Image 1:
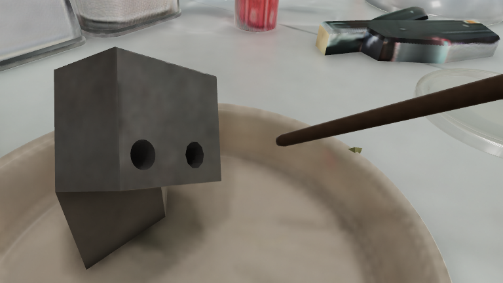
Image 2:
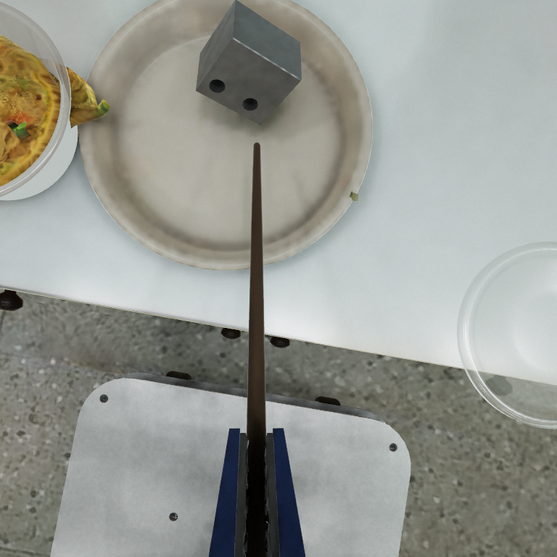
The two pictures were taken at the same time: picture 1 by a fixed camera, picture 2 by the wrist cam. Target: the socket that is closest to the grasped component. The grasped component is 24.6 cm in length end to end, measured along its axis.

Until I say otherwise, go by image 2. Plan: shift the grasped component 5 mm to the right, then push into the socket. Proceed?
No. That move goes the wrong way. Tilt the grasped component's tail end 8° further from the camera, pivoting on its leading end. Move the grasped component 5 mm to the left. Then slide it straight in.
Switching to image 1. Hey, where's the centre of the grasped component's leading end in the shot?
(278, 141)
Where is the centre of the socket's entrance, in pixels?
(194, 154)
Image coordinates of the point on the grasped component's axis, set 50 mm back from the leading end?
(452, 98)
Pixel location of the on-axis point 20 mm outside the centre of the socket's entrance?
(239, 150)
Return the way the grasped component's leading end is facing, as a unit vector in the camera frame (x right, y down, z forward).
[-0.78, 0.20, 0.59]
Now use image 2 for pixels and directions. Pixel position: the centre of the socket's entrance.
(250, 104)
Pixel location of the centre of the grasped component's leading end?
(256, 144)
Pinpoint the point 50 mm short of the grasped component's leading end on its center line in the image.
(256, 204)
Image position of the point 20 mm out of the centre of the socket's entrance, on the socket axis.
(249, 127)
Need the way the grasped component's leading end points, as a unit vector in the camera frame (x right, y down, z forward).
[-0.02, -0.79, 0.61]
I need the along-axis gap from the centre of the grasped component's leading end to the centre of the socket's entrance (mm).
32 mm
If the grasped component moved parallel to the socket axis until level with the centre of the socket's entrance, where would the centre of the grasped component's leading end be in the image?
(257, 105)
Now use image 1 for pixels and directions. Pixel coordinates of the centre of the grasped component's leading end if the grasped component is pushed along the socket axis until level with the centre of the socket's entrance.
(202, 149)
